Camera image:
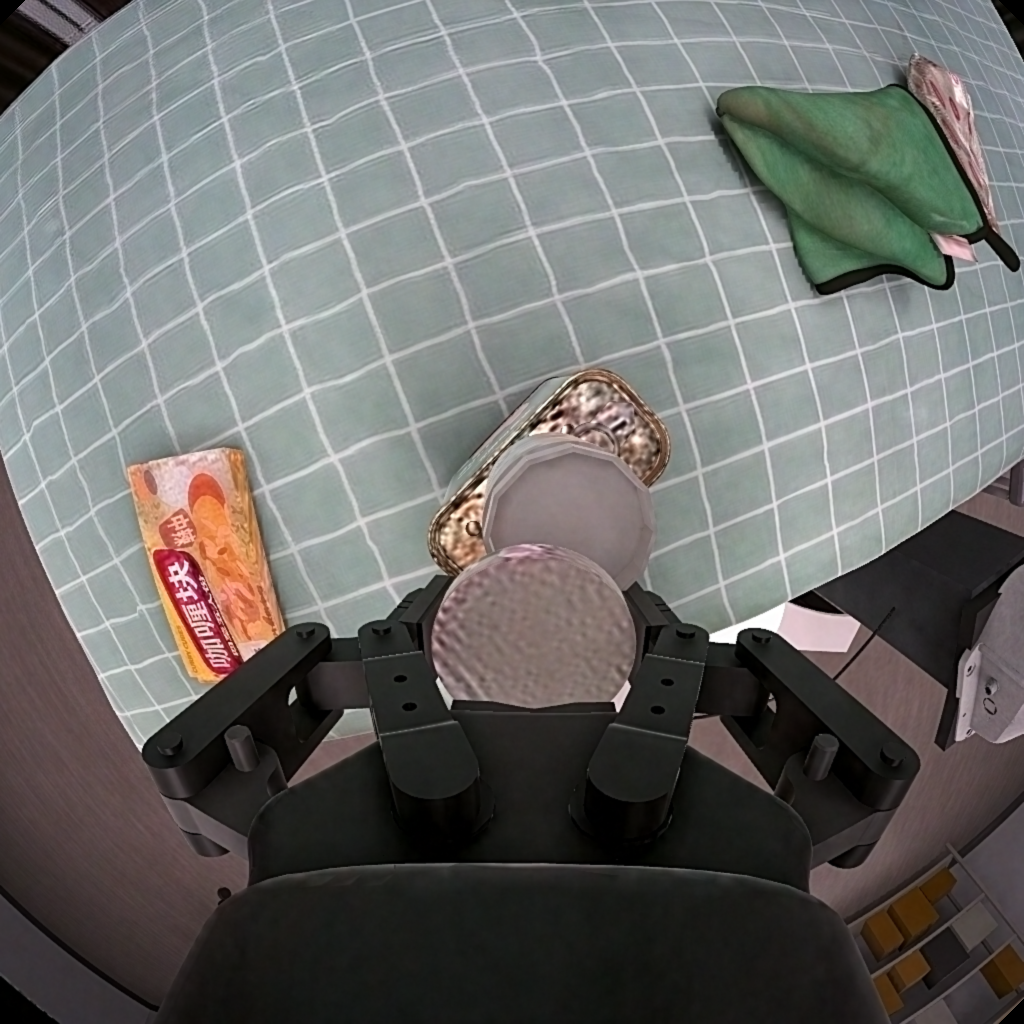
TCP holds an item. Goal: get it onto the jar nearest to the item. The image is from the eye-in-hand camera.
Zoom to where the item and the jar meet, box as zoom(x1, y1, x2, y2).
zoom(300, 380, 750, 830)
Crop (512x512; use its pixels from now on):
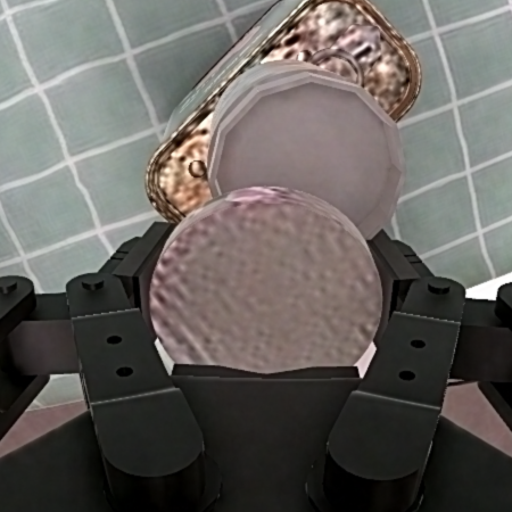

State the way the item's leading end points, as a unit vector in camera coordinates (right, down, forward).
[0.04, -0.25, 0.97]

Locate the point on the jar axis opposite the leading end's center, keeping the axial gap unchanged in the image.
(315, 184)

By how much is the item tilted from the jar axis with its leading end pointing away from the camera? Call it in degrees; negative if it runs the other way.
3

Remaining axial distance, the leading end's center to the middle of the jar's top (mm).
5.2 mm

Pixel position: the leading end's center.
(265, 290)

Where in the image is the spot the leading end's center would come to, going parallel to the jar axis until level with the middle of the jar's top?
(263, 280)

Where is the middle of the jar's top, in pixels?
(311, 177)

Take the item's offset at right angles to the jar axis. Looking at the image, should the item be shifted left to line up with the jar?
No

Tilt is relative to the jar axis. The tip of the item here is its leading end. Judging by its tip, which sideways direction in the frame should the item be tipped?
Left

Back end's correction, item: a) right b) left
a

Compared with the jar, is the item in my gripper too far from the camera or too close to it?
It's too far from the camera.

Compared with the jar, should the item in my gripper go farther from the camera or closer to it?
It should go closer to the camera.
